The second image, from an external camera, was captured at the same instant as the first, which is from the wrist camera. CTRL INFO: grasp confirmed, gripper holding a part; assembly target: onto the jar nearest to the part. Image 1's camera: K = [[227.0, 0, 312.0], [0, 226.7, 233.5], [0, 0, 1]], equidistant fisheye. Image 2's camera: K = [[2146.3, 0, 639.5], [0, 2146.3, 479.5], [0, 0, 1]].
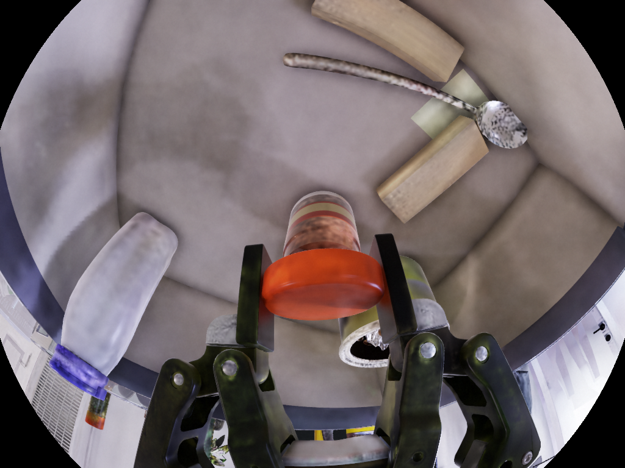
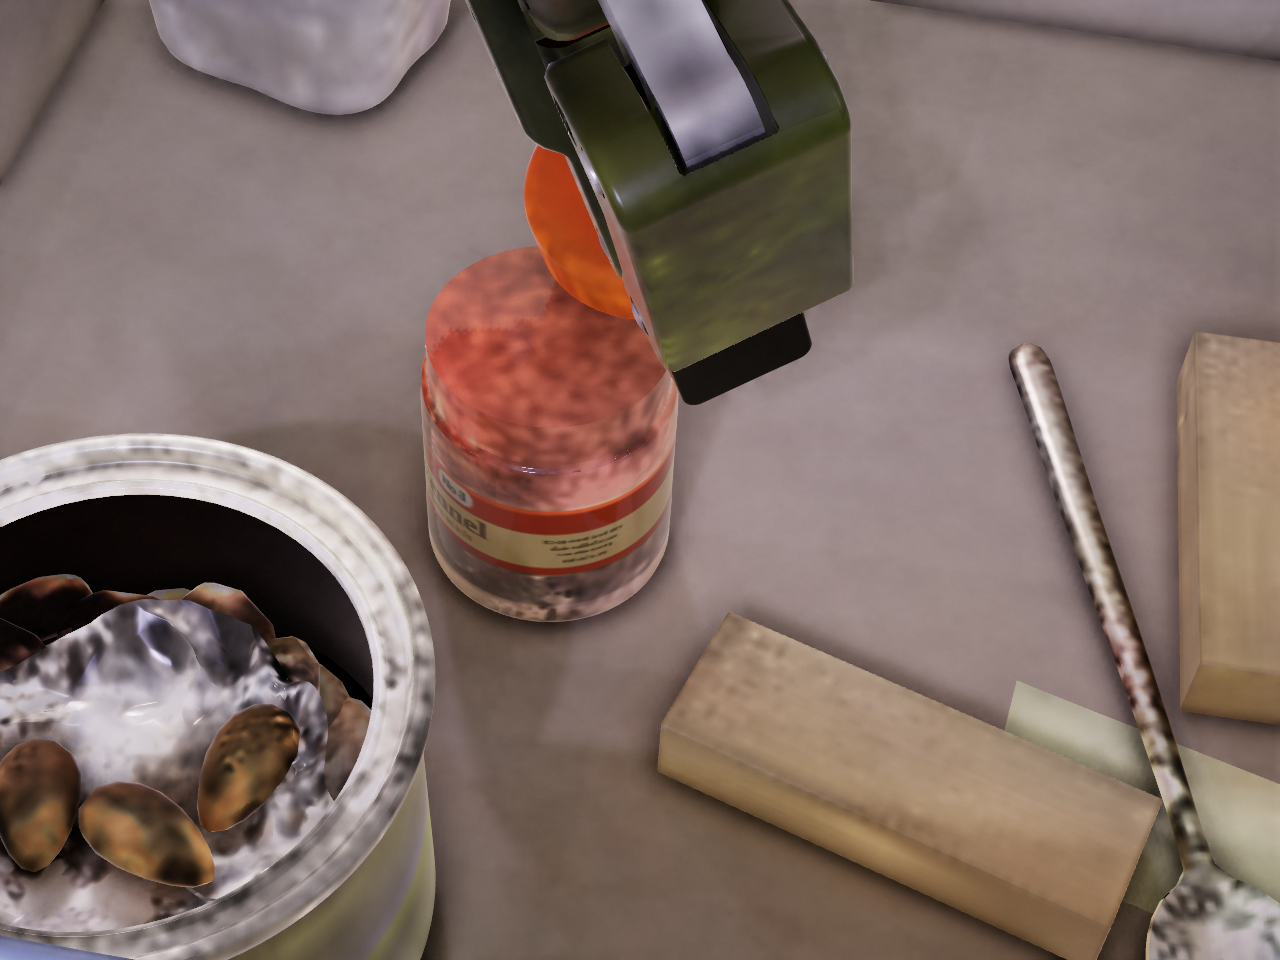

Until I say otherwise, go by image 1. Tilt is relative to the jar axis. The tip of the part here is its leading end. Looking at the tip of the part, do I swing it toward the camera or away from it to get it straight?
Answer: Away
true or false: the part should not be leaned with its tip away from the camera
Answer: false
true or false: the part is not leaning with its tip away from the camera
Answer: true
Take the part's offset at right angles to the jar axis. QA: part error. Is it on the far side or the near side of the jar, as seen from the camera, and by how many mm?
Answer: Near side, 19.9 mm
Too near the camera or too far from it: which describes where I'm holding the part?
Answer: Too near the camera.
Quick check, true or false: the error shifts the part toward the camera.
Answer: True
